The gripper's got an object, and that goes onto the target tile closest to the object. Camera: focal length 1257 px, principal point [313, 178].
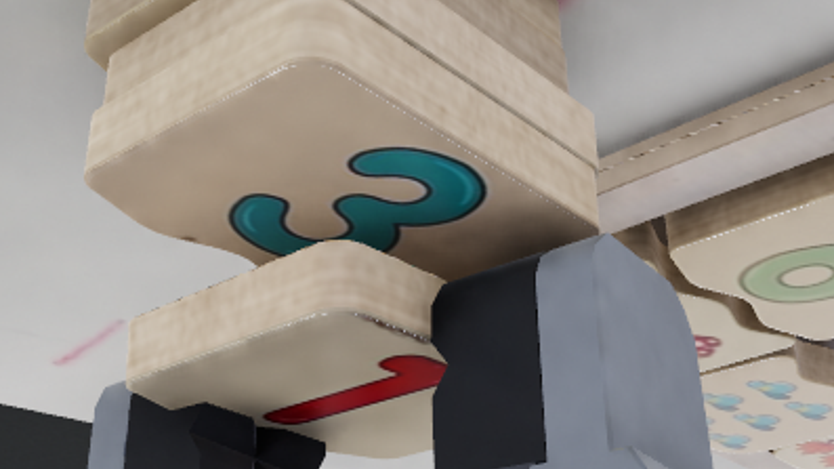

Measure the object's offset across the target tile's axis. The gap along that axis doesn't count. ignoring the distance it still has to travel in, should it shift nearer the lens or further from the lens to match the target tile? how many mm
nearer the lens, 17 mm
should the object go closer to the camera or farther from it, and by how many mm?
closer to the camera, 17 mm
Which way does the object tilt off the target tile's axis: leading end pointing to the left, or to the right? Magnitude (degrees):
3 degrees left
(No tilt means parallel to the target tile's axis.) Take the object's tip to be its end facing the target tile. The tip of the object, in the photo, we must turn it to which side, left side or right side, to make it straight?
right
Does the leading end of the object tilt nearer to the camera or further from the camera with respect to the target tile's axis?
nearer
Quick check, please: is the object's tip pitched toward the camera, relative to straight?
Yes
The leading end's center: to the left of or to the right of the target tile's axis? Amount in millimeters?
1 mm right
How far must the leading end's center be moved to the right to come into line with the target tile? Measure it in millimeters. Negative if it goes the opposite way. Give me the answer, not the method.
-1
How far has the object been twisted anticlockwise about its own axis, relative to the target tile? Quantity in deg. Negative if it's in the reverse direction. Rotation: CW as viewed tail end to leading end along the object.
-1
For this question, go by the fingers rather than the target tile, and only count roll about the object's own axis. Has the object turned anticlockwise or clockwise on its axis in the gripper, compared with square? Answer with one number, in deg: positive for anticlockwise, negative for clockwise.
+5
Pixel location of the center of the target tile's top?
[341, 214]
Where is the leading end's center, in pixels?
[357, 337]
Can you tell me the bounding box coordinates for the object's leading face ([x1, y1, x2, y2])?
[104, 232, 596, 411]
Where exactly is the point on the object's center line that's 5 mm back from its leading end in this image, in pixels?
[358, 390]
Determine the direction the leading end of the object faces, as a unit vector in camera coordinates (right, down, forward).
[-0.02, -0.89, 0.46]
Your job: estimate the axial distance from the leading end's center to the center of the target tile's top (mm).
4
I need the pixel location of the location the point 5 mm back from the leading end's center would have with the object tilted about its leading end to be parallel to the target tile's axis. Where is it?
[356, 389]
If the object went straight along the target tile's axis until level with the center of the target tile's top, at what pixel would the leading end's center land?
[357, 301]
